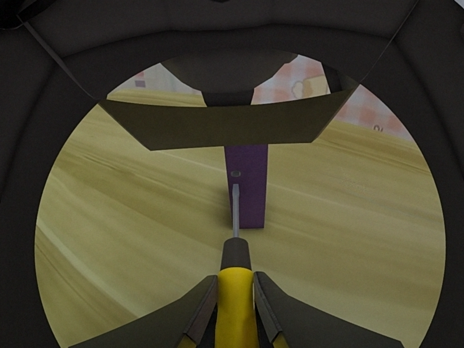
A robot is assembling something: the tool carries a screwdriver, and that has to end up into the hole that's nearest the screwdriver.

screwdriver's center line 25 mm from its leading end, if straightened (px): (235, 214)
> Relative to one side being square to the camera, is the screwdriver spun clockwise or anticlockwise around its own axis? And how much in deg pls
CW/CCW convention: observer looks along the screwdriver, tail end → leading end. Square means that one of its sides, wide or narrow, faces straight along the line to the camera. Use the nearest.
Hard to tell from this view: probably between 31.0° clockwise and 16.0° anticlockwise. A closer look or another angle would help.
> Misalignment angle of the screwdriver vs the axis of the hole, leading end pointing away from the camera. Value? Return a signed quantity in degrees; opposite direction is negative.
1.7
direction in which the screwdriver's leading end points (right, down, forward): [0.01, -0.64, 0.77]
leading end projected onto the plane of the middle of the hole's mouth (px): (235, 177)
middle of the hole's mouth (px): (235, 173)
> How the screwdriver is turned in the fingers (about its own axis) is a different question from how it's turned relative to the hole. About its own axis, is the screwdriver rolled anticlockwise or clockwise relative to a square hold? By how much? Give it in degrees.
Unclear from this view: probably between 15.0° clockwise and 33.0° anticlockwise. I'd look again from closer, or from another side.
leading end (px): (235, 184)
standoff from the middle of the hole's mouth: 6 mm
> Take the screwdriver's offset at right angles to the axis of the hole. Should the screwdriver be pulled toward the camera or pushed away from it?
pulled
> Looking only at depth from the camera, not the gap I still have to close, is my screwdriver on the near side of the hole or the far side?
It's on the far side.
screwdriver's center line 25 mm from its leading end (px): (235, 213)
